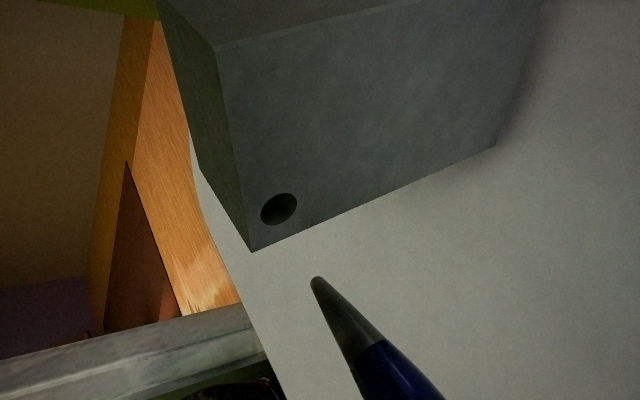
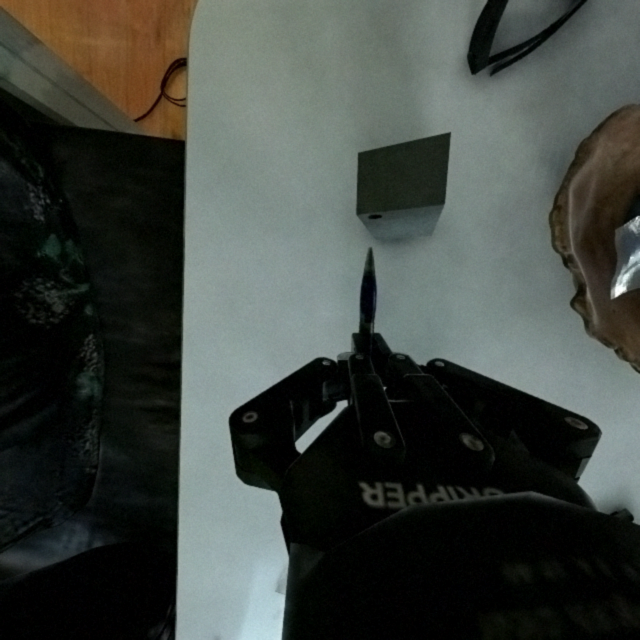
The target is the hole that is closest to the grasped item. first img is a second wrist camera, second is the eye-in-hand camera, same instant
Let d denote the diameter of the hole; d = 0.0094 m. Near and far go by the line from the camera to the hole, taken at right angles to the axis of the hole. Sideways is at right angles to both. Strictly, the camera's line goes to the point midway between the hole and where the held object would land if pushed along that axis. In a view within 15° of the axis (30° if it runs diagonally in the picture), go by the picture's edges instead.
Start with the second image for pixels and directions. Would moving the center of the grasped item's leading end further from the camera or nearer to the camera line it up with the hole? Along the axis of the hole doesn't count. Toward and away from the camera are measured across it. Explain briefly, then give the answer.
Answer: The second image: leading end at [370, 247], hole at [374, 216]
The first image: leading end at [315, 280], hole at [279, 209]
Let g be the gap along the axis, d the offset away from the second image's camera, and s the offset to the right in the second image
s ≈ -2.2 mm
In the second image it looks 18.7 mm out along the axis: 0.96 g + 0.28 d = 18.7
In the first image it looks -2.7 mm across the axis (right is positive): 0.86 d + 0.51 s = -2.7
Solving: g = 20.0 mm, d = -1.8 mm
Final answer: further
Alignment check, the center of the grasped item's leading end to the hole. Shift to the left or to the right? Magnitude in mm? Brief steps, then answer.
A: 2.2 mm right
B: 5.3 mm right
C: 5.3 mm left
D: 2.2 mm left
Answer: Leading end at [370, 247], hole at [374, 216]
Gap along the axis ≈ 20.0 mm
Pushed straight in, it lands at [371, 216]
Its miss has a component of 3.4 px to the left
Scale that way ≈ 1.54 px/mm
Offset = 3.4 / 1.54 = 2.2 mm
Final answer: A
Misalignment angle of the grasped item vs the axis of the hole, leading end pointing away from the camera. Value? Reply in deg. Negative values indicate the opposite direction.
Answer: -1
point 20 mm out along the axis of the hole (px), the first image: [323, 269]
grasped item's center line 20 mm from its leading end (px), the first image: [374, 361]
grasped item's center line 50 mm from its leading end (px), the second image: [367, 320]
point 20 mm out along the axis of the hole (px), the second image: [373, 247]
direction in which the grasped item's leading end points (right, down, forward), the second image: [0.01, -0.99, -0.16]
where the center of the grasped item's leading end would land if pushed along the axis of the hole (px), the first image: [271, 218]
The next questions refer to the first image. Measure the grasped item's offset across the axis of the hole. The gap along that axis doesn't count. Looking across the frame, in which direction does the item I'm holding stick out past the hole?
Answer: To the left.
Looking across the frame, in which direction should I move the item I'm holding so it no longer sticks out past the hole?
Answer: To the right.
